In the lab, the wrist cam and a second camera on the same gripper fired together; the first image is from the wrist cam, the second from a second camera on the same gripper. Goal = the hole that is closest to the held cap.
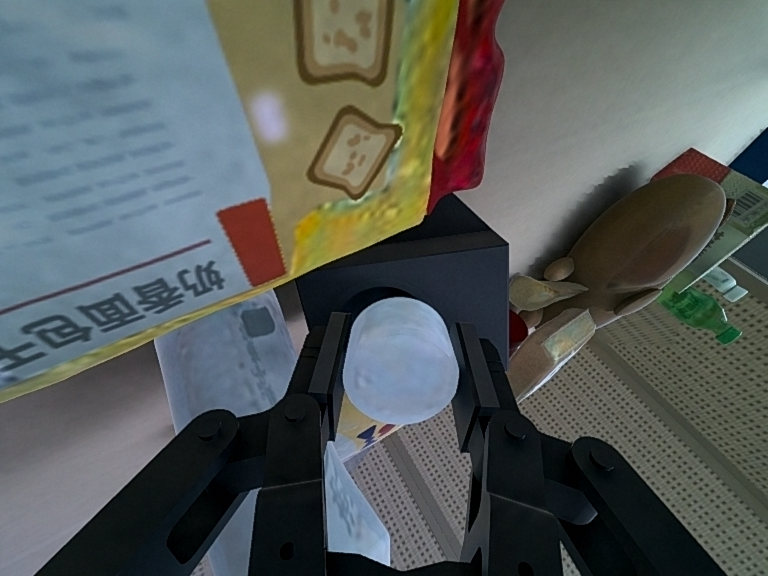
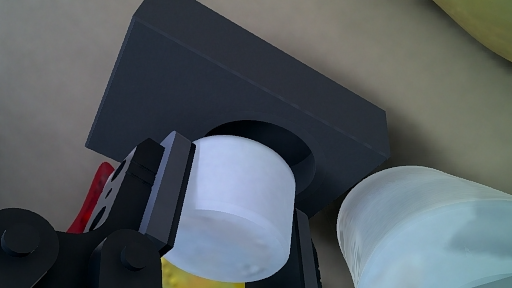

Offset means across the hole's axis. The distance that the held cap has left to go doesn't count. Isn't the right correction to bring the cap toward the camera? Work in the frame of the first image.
No
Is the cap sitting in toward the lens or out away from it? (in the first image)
in
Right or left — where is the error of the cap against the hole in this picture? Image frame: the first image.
Right
